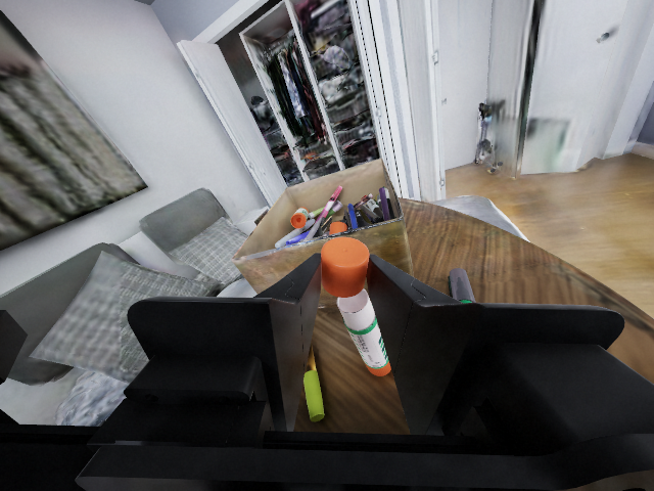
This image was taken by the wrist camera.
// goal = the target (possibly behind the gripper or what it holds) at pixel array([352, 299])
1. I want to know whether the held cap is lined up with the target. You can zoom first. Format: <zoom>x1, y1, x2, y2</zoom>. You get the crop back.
<zoom>260, 230, 400, 370</zoom>
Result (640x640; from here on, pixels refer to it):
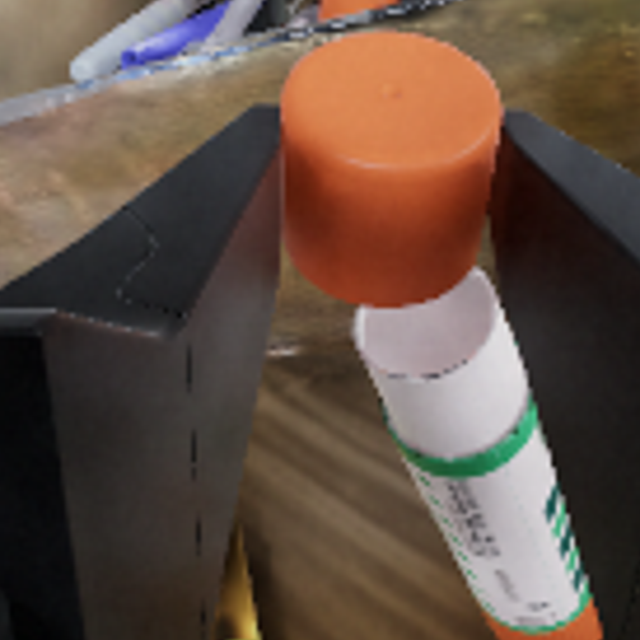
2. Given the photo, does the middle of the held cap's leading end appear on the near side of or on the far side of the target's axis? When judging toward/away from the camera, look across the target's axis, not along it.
near side
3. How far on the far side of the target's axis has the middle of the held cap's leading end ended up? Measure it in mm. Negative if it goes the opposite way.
-6.8
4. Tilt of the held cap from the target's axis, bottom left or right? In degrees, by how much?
left, 19°
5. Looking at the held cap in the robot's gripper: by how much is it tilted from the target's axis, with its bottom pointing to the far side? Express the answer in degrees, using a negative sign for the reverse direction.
+8
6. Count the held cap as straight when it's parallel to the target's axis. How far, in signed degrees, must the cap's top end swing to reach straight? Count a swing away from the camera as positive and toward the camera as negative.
+8°
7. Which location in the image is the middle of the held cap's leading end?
[380, 228]
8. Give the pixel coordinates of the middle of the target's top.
[423, 315]
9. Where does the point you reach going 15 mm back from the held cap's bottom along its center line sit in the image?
[387, 143]
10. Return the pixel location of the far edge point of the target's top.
[401, 264]
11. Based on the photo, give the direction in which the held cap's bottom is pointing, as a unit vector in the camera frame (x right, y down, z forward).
[0.00, 0.79, 0.62]
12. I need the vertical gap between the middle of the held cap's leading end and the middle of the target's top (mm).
26.7 mm
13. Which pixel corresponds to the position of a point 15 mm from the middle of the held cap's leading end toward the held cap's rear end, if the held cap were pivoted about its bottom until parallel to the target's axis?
[344, 144]
